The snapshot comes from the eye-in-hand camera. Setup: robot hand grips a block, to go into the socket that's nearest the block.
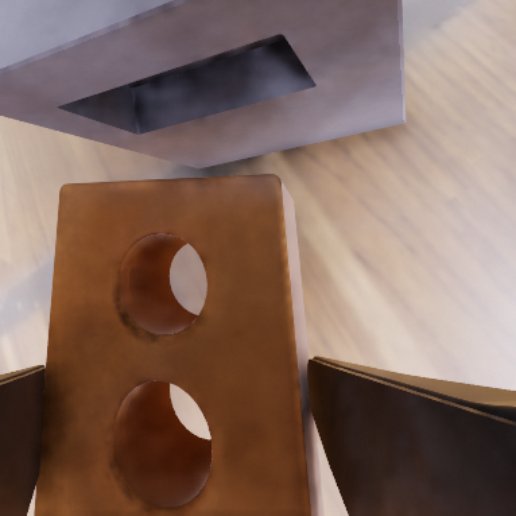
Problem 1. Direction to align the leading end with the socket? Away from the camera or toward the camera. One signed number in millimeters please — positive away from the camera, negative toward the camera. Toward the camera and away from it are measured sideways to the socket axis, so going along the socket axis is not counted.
-16.5
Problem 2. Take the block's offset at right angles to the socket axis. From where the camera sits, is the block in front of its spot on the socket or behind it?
behind
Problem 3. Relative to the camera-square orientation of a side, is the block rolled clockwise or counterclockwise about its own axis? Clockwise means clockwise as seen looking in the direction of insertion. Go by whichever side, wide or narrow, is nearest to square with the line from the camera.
counterclockwise
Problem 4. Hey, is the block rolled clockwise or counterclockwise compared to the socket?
clockwise
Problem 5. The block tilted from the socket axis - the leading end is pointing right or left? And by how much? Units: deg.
right, 8 degrees
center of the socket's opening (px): (192, 96)
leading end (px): (183, 189)
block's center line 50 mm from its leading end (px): (187, 410)
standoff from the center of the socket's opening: 20.2 mm
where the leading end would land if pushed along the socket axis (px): (172, 118)
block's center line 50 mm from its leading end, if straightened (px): (217, 408)
